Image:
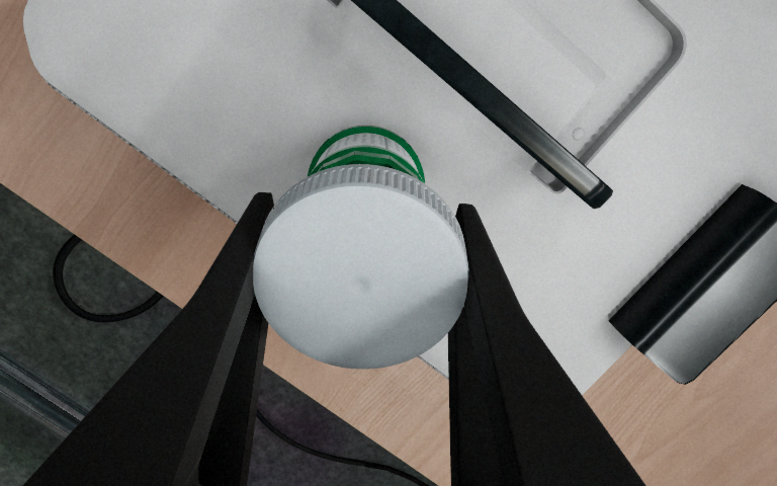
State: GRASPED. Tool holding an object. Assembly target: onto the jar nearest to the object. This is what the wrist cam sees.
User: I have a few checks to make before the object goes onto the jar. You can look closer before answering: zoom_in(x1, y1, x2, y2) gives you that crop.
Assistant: zoom_in(170, 60, 500, 390)
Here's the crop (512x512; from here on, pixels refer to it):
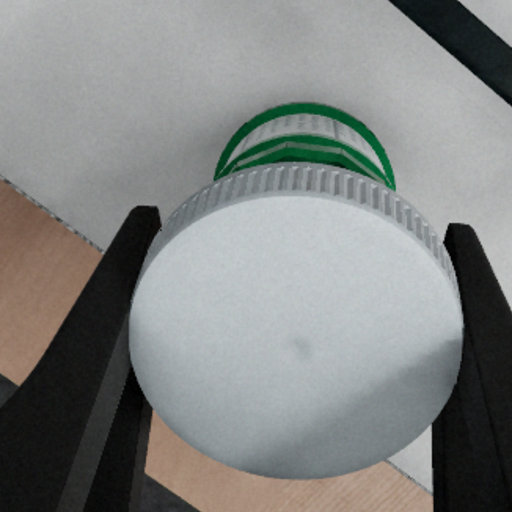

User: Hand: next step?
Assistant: Swing the object's rear end 12° toward the top of the picture, pivoting on its leading end. Move the object 2.3 mm toward the bottom of the picture. Then push it straight on.
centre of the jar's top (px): (301, 252)
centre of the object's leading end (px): (299, 311)
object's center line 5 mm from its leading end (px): (297, 332)
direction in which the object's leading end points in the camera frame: [0.01, -0.48, 0.88]

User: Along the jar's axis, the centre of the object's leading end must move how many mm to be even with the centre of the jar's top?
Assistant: Unclear when looking along the axis: about 35 to 52 mm. A side view would help.
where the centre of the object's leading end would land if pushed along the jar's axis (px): (302, 239)
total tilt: 12°
